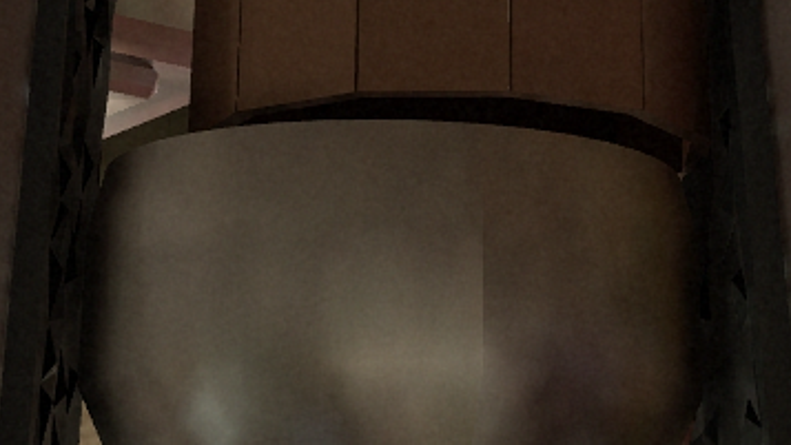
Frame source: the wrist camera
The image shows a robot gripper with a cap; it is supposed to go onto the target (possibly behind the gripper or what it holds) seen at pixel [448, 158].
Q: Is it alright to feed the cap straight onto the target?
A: No. Move the cap 4.1 mm right and 1.4 mm towards the camera. Then slide it straight on.

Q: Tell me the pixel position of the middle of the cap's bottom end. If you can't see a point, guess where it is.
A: (391, 185)

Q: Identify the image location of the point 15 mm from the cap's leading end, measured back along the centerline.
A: (388, 400)

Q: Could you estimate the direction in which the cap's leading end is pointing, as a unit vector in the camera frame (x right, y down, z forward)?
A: [0.02, -0.95, 0.31]

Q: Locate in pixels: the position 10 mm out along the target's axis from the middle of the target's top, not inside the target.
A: (448, 300)

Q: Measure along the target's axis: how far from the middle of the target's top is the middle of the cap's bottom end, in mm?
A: 1.7 mm

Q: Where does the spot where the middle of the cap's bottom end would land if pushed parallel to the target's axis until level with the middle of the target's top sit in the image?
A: (391, 161)
